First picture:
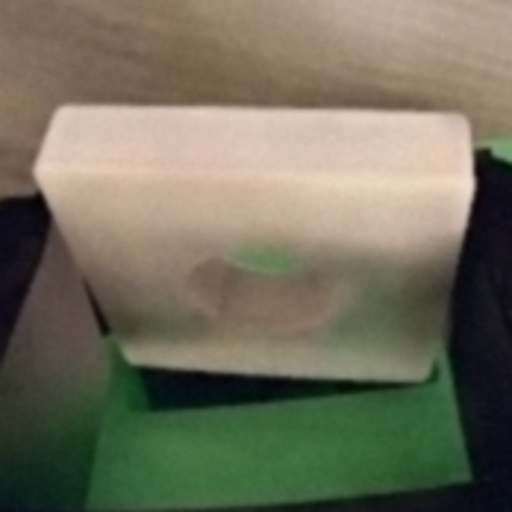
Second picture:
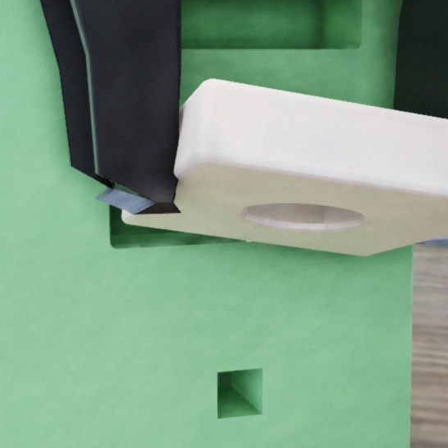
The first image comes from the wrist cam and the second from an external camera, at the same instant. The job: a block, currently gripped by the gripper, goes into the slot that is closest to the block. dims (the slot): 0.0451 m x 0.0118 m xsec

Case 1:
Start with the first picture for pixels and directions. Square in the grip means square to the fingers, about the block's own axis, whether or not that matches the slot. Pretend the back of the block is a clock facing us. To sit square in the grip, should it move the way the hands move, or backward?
It should move backward, 10°.
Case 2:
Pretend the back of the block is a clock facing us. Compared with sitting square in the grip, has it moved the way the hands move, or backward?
It has moved the way the hands move, 10°.
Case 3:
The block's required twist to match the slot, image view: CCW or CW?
CCW
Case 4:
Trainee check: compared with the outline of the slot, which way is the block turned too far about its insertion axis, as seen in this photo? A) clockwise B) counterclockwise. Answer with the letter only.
A
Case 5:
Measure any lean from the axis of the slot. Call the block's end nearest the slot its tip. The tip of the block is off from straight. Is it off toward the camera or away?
away
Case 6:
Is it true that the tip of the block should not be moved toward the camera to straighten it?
No
